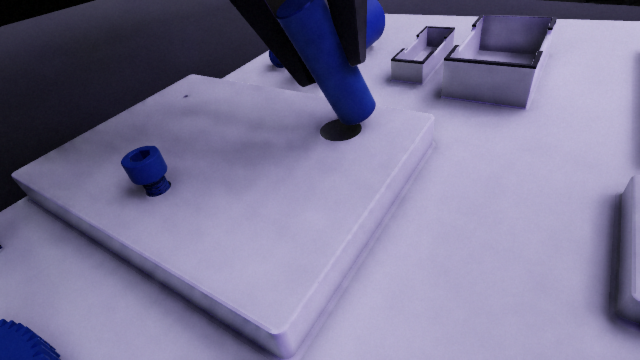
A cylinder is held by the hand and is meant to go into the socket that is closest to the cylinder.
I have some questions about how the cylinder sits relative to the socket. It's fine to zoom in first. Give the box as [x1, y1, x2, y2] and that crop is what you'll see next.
[230, 0, 440, 210]
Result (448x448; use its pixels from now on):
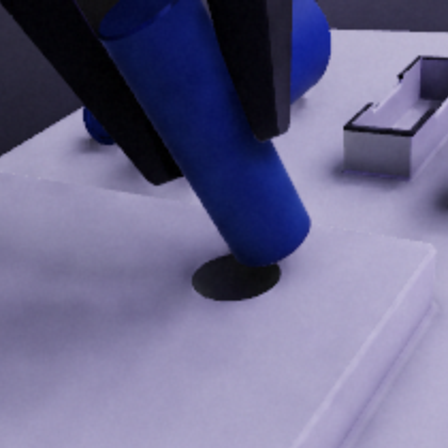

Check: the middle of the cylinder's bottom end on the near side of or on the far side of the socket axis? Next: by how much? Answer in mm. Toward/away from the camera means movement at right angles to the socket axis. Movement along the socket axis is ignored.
Far side, 6.2 mm

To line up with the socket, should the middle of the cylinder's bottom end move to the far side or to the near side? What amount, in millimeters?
Near side, 6.2 mm

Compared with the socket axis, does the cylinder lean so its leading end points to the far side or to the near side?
Far side

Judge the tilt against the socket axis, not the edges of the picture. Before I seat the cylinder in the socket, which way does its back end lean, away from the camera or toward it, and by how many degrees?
Toward the camera, by 8.6 degrees.

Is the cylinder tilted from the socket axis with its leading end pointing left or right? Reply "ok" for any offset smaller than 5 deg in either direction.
Right

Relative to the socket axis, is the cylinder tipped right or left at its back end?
Left
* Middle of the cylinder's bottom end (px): [272, 237]
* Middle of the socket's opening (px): [235, 275]
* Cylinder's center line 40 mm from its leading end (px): [171, 56]
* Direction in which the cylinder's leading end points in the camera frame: [0.47, 0.59, 0.66]
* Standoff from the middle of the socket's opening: 3.7 mm
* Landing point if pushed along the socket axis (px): [273, 254]
